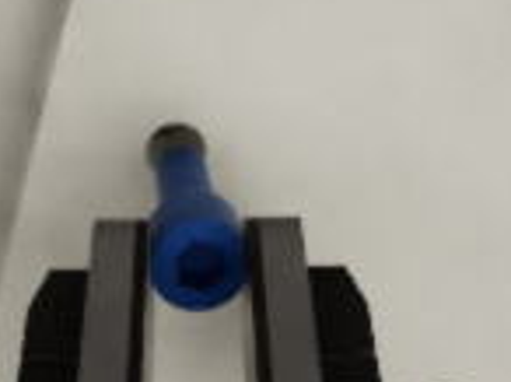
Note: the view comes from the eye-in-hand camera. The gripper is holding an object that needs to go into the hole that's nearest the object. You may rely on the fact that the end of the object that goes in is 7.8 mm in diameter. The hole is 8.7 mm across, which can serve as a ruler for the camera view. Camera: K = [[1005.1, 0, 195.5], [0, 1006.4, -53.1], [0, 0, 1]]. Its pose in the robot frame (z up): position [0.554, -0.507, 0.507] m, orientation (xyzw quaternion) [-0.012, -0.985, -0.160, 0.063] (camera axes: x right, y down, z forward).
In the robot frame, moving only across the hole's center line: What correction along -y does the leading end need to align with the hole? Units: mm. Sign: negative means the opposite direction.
+1.5
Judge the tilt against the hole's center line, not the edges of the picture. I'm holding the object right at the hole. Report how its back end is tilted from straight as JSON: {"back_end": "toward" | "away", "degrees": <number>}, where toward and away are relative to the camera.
{"back_end": "toward", "degrees": 6.1}
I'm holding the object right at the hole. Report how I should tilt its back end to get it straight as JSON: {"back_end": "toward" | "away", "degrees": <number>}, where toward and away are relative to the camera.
{"back_end": "away", "degrees": 6.1}
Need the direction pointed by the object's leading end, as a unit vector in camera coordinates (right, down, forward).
[-0.10, -0.21, 0.97]
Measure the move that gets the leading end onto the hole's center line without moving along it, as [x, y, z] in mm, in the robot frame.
[0.4, -1.5, 0.0]
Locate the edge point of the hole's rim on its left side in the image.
(146, 158)
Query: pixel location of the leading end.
(180, 170)
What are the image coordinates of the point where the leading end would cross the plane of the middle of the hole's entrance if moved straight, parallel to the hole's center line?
(178, 160)
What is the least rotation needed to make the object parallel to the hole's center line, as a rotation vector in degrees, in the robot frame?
[-6, -1, 0]
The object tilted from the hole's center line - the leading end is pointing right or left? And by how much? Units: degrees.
right, 0.3°
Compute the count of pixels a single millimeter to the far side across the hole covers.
6.0
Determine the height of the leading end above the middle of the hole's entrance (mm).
2.8 mm
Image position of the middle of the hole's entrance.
(175, 151)
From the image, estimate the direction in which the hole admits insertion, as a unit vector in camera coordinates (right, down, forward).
[-0.13, -0.31, 0.94]
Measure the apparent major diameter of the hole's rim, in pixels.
60 px
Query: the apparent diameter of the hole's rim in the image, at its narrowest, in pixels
52 px
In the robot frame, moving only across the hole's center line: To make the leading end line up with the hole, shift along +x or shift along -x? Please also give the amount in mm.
+x, 0.4 mm
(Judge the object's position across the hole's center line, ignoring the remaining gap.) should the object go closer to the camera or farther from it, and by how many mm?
closer to the camera, 1.5 mm
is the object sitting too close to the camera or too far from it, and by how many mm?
too far from the camera, 1.5 mm
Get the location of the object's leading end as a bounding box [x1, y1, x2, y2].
[153, 145, 207, 194]
